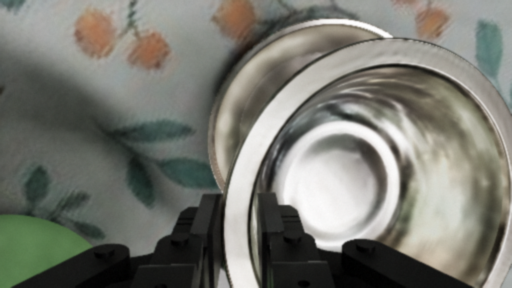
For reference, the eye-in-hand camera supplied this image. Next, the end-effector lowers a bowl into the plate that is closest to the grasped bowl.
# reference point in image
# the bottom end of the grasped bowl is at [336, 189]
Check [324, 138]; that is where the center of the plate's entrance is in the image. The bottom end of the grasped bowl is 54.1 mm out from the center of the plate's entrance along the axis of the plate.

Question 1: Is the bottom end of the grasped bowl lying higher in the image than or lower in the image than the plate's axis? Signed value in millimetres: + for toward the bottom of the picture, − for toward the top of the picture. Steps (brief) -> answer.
Leading end at [336, 189], plate at [324, 138]
Gap along the axis ≈ 54.1 mm
Pushed straight in, it lands at [307, 147]
Its miss has a component of 8.2 px toward the bottom of the picture
Scale that way ≈ 1.56 px/mm
Offset = 8.2 / 1.56 = 5.3 mm
Answer: 5.3
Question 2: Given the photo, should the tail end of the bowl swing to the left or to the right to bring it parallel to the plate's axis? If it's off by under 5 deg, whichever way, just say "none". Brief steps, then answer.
Leading end at [336, 189]
30 mm back along its center line: [370, 205]
If it were straight, that would be at [360, 222]
The difference has a component of 10.1 px to the right
At about 2.29 px/mm, that's 10.1 / 2.29 = 4.4 mm
Its tail end leans asin(4.4 / 30) = 8° that way, so its leading end points to the left
Answer: left
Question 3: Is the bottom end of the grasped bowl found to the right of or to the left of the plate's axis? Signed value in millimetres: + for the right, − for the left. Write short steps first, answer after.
Leading end at [336, 189], plate at [324, 138]
Gap along the axis ≈ 54.1 mm
Pushed straight in, it lands at [307, 147]
Its miss has a component of 16.5 px to the left
Scale that way ≈ 1.63 px/mm
Offset = 16.5 / 1.63 = 10.1 mm
Answer: -10.1
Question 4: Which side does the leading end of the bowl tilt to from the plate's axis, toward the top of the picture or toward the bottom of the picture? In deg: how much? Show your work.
Leading end at [336, 189]
30 mm back along its center line: [370, 205]
If it were straight, that would be at [360, 222]
The difference has a component of 15.1 px toward the top of the picture
At about 2.1 px/mm, that's 15.1 / 2.1 = 7.2 mm
Its tail end leans asin(7.2 / 30) = 14° that way, so its leading end points toward the bottom of the picture
Answer: down, 14 deg
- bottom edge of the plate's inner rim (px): [318, 232]
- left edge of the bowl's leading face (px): [267, 197]
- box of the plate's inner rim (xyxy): [215, 26, 427, 232]
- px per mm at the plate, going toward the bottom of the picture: 1.6
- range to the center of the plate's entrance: 26.1 cm
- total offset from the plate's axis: 11.4 mm
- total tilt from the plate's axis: 16 deg
